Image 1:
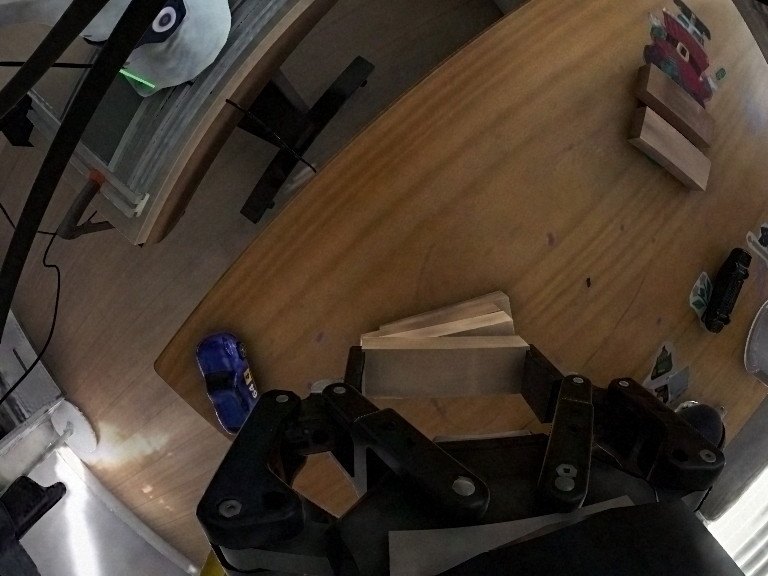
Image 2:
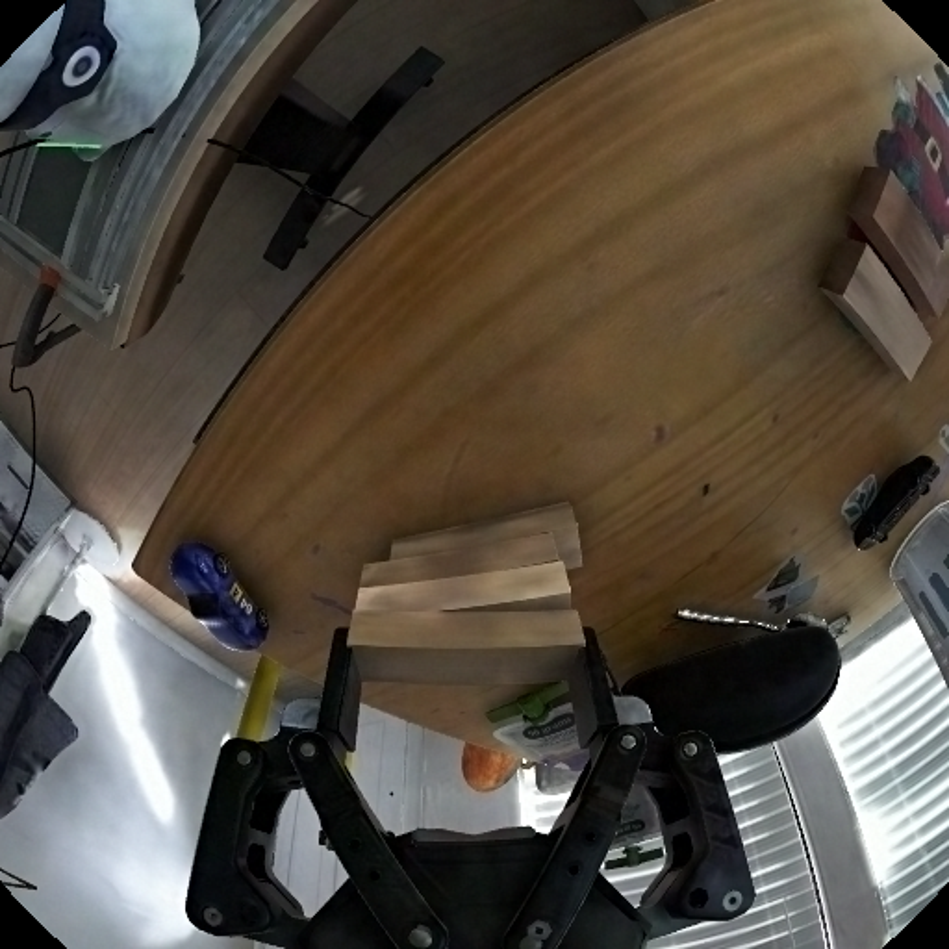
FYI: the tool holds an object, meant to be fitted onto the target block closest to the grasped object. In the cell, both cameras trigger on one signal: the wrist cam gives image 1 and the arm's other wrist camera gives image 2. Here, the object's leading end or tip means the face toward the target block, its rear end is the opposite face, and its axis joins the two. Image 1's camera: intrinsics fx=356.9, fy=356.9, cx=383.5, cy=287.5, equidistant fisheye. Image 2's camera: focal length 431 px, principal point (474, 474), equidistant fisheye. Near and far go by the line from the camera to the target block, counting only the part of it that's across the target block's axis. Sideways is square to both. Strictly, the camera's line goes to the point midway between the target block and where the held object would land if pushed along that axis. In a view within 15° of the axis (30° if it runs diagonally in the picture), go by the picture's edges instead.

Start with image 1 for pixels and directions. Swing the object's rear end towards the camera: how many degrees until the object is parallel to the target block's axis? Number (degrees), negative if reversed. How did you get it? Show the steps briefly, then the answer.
If it were straight, the object would be seen about 28° from end-on
It's seen about 26° from end-on
Its rear end leans 28 - 26 = 2° nearer to the camera, so its leading end points further from the camera
Answer: -2
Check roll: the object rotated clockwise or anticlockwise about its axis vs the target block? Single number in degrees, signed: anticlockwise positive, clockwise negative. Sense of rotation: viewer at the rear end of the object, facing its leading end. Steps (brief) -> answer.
Across its leading end, its midline runs from (362, 360) to (515, 358)
Matched to the target block, that would run from (364, 375) to (516, 343)
So it's rolled about 12° clockwise
Answer: -12
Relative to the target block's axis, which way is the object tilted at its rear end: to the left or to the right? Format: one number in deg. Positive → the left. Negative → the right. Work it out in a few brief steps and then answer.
Leading end at (442, 360)
10 mm back along its center line: (445, 369)
If it were straight, that would be at (445, 370)
The difference has a component of 0.2 px to the right
At about 2.22 px/mm, that's 0.2 / 2.22 = 0.1 mm
Its rear end leans asin(0.1 / 10) = 1° that way, so its leading end points to the left
Answer: -1
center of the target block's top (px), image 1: (441, 359)
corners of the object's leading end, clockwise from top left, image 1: (362, 336), (518, 335), (512, 380), (363, 383)
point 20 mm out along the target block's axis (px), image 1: (448, 379)
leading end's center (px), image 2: (465, 633)
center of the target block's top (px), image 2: (464, 629)
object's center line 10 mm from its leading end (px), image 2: (465, 656)
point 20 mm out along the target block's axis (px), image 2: (466, 678)
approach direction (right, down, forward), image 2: [-0.04, -0.57, 0.82]
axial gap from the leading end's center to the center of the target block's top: 1.9 mm
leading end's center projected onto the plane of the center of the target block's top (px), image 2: (465, 628)
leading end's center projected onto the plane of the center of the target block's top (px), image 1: (441, 358)
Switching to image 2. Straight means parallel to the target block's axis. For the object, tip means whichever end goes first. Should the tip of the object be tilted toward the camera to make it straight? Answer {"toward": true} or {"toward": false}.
{"toward": true}
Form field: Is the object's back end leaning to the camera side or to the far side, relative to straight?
The back end leans 2° to the camera side.
